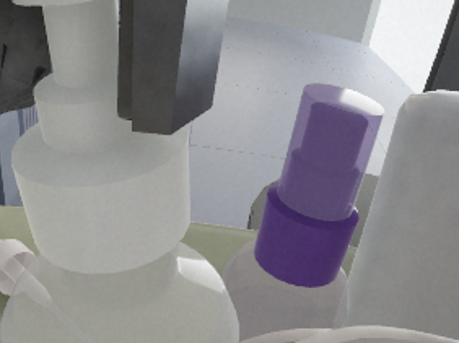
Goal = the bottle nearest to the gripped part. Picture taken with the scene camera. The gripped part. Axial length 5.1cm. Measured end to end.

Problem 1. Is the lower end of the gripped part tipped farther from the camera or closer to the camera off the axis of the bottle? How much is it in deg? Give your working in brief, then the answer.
If it were straight, the gripped part would be seen about 57° from end-on
It's seen about 54° from end-on
Its upper end leans 57 - 54 = 3° closer to the camera, so its lower end points farther from the camera
Final answer: Farther, 3°
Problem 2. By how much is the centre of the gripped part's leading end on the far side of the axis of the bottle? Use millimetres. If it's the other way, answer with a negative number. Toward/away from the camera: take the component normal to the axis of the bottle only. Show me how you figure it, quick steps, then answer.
Lower end at (111, 221), bottle at (120, 265)
Gap along the axis ≈ 9.7 mm
Pushed straight on, it lands at (110, 268)
Its miss has a component of 2.7 px closer to the camera
Scale that way ≈ 3.61 px/mm
Offset = 2.7 / 3.61 = 0.7 mm
Final answer: -0.7
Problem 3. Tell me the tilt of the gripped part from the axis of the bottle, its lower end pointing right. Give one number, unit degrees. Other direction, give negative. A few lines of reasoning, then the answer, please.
Lower end at (111, 221)
30 mm back along its center line: (90, 39)
If it were straight, that would be at (118, 35)
The difference has a component of 26.8 px left
At about 7.92 px/mm, that's 26.8 / 7.92 = 3.4 mm
Its upper end leans asin(3.4 / 30) = 7° that way, so its lower end points right
Final answer: +7
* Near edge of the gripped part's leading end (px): (110, 274)
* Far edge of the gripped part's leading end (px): (112, 180)
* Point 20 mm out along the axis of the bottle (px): (124, 162)
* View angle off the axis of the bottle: 52°
